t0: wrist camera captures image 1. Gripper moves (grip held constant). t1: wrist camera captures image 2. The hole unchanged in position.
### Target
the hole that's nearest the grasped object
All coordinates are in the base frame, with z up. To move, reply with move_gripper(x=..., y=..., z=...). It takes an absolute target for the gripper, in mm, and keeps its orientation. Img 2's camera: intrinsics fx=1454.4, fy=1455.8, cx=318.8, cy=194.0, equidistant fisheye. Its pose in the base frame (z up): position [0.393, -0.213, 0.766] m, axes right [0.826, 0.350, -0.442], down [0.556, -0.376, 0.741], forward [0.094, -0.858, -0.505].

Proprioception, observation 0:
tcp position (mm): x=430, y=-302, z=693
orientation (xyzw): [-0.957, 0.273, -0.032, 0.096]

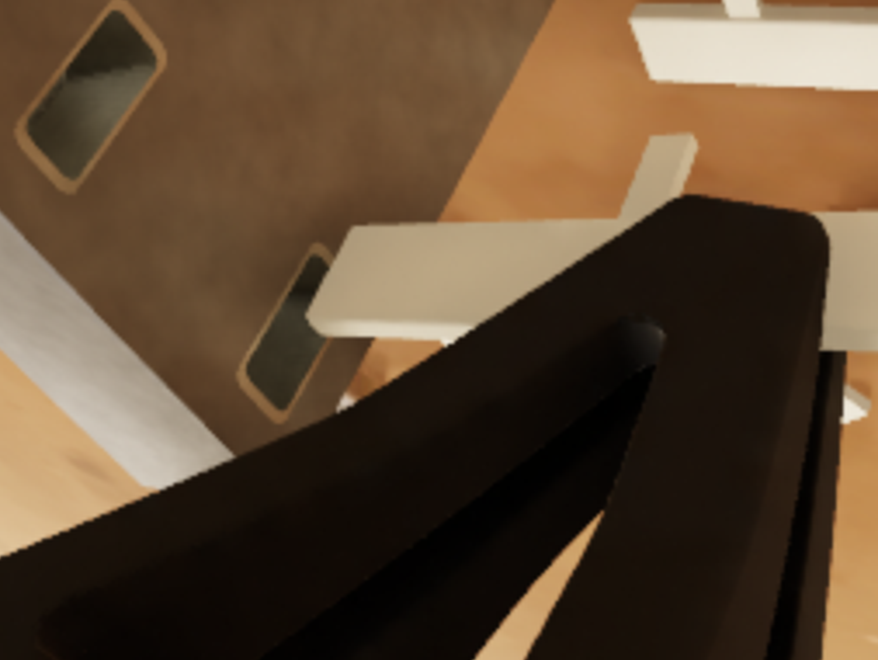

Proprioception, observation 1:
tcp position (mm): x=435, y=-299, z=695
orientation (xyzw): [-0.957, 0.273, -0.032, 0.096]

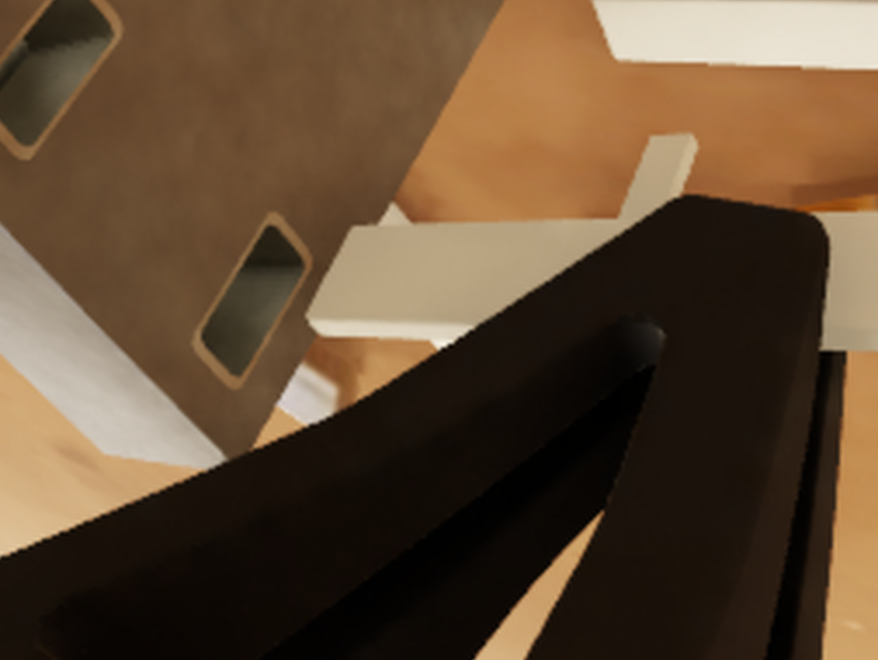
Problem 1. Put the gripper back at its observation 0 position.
move_gripper(x=430, y=-302, z=693)
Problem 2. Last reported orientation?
[-0.957, 0.273, -0.032, 0.096]
